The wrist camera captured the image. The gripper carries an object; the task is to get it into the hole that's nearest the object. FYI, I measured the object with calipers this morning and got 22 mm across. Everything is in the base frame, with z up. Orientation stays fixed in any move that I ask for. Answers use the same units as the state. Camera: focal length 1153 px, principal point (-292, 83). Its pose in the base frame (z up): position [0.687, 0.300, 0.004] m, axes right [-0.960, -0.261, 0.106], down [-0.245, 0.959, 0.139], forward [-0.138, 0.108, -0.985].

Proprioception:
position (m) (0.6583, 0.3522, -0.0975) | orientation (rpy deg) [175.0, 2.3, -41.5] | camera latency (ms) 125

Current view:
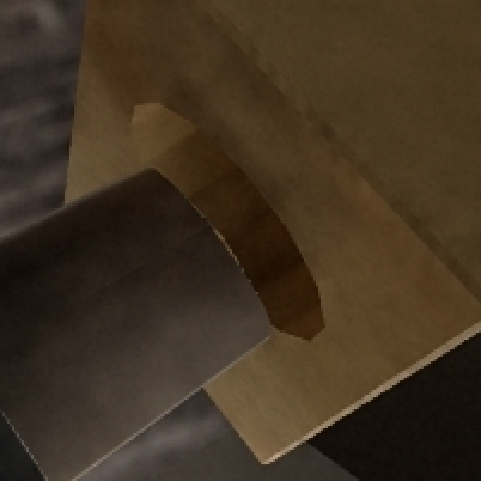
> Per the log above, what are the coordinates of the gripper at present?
(0.6583, 0.3522, -0.0975)
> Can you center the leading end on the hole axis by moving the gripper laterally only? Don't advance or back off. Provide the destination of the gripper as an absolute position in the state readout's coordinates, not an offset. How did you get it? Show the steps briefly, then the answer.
Now at (0.6583, 0.3522, -0.0975)
Move by (-0.0016, 0.0016, -0.0073)
x: 0.6583 - 0.0016 = 0.6567
y: 0.3522 + 0.0016 = 0.3538
z: -0.0975 - 0.0073 = -0.1048
=> (0.6567, 0.3538, -0.1048)
